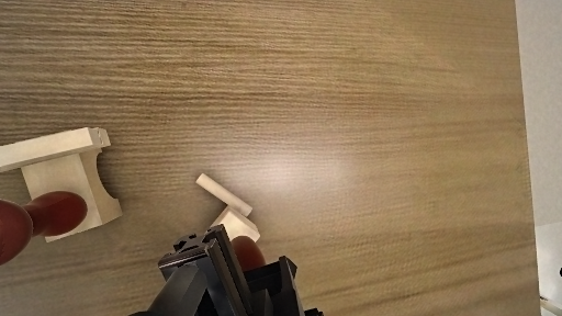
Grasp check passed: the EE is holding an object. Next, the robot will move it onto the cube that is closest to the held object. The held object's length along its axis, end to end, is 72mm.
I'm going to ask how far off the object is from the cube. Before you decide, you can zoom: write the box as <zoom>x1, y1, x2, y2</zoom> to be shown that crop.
<zoom>170, 180, 300, 310</zoom>
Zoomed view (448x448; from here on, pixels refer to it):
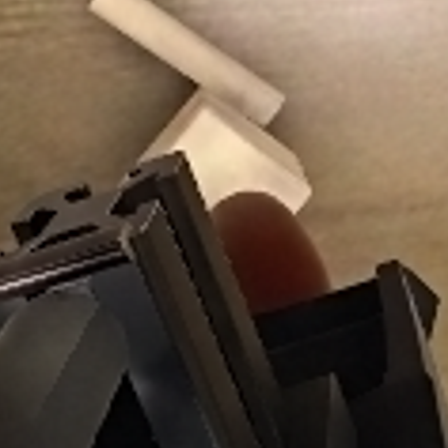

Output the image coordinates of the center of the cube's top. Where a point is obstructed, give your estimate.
[210, 211]

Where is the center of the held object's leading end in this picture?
[244, 236]

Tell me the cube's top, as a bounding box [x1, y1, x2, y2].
[100, 107, 314, 315]

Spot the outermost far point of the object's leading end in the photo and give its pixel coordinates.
[249, 283]

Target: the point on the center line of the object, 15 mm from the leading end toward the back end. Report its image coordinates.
[262, 275]

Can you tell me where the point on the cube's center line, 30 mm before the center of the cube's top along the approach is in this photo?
[214, 270]

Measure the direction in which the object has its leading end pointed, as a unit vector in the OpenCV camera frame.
[-0.35, -0.05, 0.93]

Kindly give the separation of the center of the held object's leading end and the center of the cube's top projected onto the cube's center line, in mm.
19.4

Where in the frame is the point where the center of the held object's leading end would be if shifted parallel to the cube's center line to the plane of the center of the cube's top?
[238, 202]

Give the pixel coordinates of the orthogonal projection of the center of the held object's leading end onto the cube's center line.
[213, 246]
